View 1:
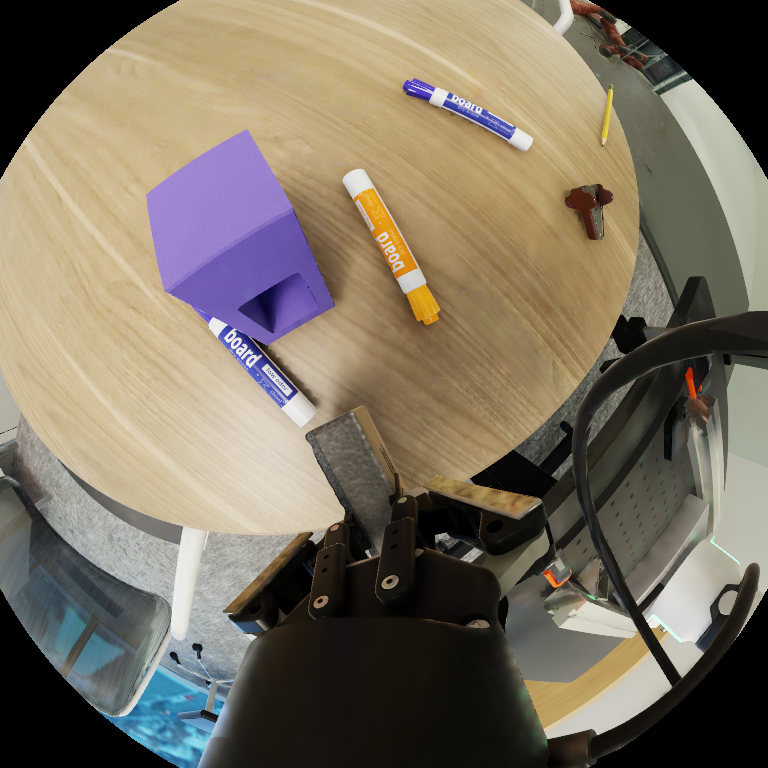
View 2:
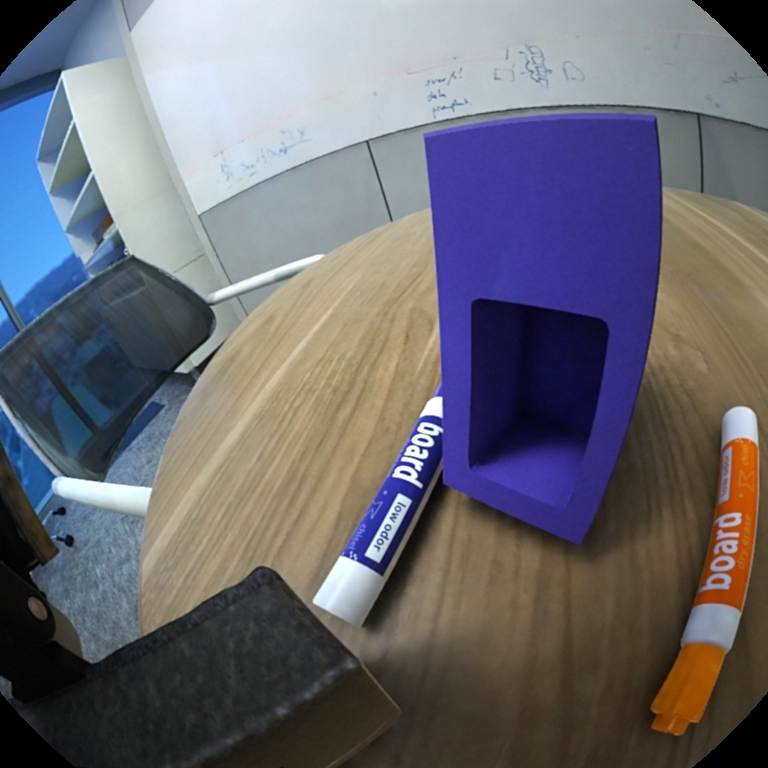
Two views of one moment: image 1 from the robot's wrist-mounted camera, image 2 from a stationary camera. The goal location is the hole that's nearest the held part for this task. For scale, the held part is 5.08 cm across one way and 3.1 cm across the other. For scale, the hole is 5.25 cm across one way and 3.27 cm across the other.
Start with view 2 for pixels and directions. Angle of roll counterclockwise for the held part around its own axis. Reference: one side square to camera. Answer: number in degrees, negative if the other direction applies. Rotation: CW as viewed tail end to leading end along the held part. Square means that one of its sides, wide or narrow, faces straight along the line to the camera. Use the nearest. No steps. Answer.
26
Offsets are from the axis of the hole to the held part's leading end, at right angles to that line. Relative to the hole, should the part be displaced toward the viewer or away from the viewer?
Toward the viewer
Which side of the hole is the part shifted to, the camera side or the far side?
The far side, 34.0 mm.
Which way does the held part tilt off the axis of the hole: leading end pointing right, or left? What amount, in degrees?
2° right
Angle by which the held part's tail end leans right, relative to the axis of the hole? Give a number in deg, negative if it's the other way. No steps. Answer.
-2
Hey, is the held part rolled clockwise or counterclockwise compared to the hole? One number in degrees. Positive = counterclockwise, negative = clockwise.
5
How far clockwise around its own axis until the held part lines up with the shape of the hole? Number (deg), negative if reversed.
5
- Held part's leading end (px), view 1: (337, 417)
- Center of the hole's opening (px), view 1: (284, 307)
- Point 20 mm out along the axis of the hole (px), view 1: (300, 340)
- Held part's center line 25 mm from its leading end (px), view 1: (356, 454)
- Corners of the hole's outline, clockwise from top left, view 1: (235, 309), (299, 270), (320, 307), (273, 334)
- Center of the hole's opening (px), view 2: (527, 413)
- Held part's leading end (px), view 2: (344, 653)
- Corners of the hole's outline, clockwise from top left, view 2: (469, 296), (612, 320), (566, 511), (467, 470)
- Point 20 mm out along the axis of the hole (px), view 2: (488, 460)
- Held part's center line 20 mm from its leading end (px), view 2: (276, 702)
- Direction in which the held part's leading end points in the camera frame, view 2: [0.71, -0.40, 0.58]
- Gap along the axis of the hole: 0.0614 m
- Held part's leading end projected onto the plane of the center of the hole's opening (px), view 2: (492, 499)
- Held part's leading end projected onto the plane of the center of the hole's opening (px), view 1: (290, 329)
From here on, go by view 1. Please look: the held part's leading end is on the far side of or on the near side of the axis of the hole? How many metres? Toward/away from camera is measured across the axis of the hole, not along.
0.0346 m to the far side
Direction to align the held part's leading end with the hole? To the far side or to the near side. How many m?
0.0346 m to the near side
